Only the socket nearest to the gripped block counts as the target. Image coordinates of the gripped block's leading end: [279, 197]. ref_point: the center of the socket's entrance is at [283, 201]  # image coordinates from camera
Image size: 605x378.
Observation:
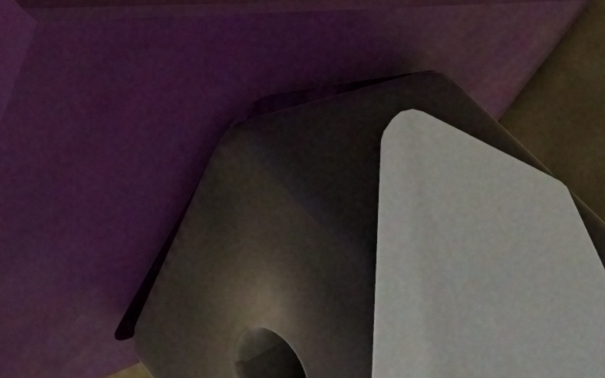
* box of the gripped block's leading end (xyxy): [117, 58, 435, 341]
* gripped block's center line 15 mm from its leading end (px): [367, 293]
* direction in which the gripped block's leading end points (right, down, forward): [-0.66, -0.69, 0.30]

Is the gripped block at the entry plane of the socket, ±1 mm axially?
yes
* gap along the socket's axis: 1.0 mm
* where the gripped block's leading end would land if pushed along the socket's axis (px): [274, 191]
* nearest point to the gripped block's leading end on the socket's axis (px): [289, 207]

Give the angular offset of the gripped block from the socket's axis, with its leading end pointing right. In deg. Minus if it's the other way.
0

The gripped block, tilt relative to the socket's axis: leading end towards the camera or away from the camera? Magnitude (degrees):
away, 1 degree

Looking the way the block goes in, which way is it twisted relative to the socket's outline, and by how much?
Counterclockwise, 6°

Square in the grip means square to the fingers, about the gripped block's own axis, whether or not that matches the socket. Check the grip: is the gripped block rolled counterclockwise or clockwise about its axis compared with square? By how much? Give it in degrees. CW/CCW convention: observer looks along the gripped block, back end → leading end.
counterclockwise, 5 degrees

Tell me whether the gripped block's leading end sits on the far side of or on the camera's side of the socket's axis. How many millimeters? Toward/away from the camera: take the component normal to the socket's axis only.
camera's side, 4.4 mm

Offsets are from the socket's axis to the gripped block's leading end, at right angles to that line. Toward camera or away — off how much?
4.4 mm toward the camera.
